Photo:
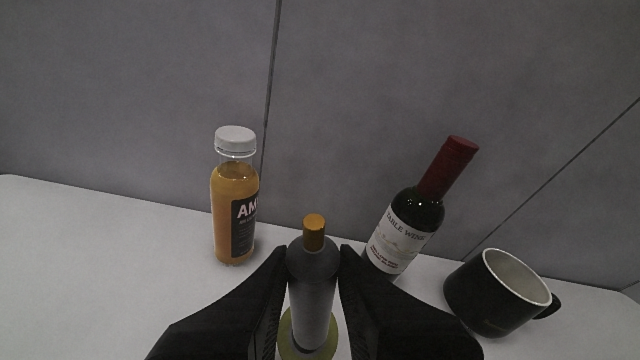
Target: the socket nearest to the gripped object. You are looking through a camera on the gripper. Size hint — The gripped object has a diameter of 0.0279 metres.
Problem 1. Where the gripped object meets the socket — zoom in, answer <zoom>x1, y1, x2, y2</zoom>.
<zoom>240, 220, 380, 360</zoom>
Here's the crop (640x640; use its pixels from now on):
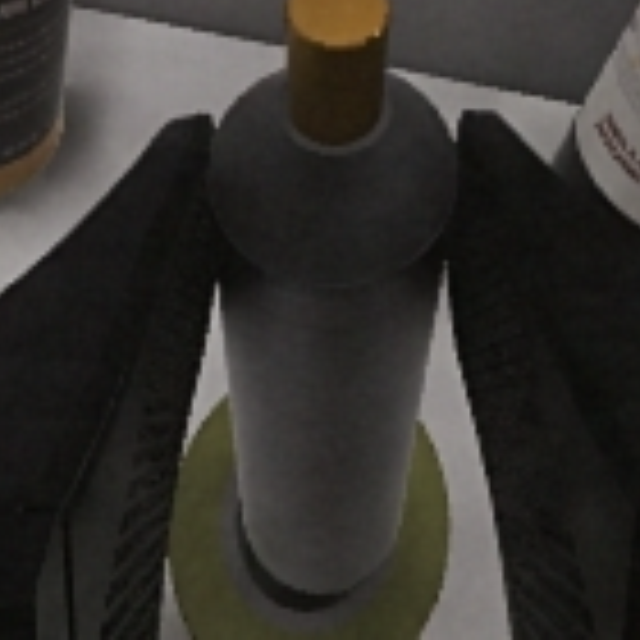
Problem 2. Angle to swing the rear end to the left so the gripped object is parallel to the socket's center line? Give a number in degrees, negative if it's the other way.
-1
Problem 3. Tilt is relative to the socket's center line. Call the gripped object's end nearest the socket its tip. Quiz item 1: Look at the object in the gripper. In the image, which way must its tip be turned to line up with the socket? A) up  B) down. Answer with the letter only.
A
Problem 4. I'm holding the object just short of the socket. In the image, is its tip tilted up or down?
Down
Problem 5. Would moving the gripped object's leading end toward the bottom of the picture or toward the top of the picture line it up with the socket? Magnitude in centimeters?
0.03 cm down
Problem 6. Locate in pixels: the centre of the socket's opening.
(310, 515)
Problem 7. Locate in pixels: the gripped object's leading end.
(322, 494)
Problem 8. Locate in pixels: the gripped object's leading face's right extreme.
(403, 495)
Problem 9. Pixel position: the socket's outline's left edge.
(235, 514)
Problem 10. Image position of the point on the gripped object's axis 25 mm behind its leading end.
(324, 435)
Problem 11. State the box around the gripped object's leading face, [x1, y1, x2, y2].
[241, 406, 403, 596]
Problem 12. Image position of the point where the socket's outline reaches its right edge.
(384, 515)
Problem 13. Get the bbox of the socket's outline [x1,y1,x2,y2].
[235, 428, 383, 611]
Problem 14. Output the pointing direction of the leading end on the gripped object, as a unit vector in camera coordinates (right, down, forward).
[-0.04, 0.80, 0.59]
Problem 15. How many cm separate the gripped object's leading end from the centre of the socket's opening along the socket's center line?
Can't tell exactly when looking along the axis: probably 0.90 to 3.20 cm. A side view would help.
